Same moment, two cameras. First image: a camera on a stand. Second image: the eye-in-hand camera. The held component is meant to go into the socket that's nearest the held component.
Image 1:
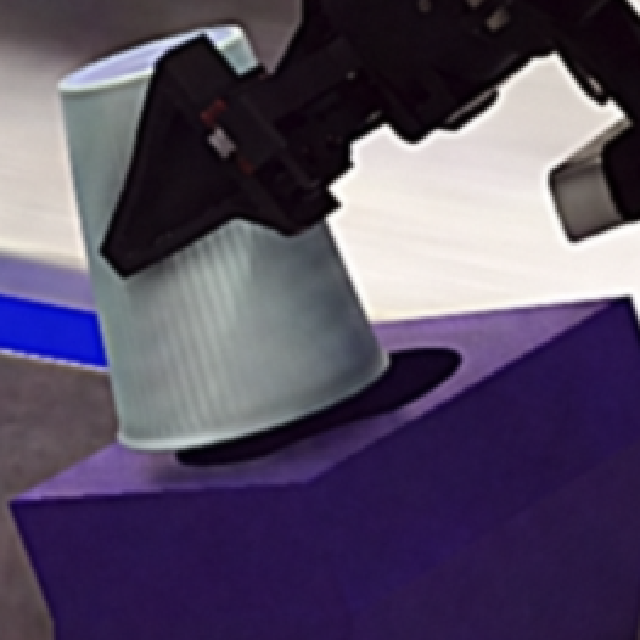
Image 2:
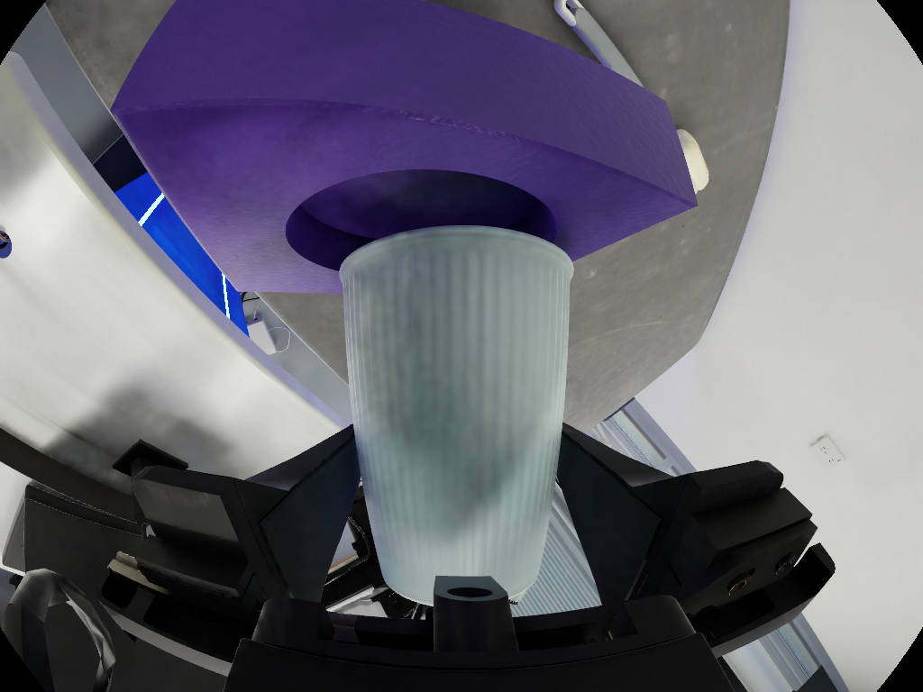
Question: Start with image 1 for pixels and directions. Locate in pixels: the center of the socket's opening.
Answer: [319, 405]

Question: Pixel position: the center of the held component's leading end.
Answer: [256, 401]

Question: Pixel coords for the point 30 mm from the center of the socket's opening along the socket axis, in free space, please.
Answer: [285, 311]

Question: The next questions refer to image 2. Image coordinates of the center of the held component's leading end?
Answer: [455, 276]

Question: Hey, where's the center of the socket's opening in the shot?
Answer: [419, 242]

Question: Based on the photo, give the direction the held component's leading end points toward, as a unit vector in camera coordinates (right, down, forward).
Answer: [-0.02, -0.99, 0.15]

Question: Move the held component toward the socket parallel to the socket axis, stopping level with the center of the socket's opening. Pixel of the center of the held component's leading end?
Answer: [454, 254]

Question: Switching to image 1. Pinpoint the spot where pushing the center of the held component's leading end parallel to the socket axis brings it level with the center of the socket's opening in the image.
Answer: [265, 427]

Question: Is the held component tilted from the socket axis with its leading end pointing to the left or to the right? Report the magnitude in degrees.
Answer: left, 3°

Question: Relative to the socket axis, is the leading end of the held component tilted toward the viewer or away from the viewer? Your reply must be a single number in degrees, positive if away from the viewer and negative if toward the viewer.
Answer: 1

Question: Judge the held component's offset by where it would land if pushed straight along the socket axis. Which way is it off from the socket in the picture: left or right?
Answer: Left

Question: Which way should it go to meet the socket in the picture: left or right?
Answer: Right
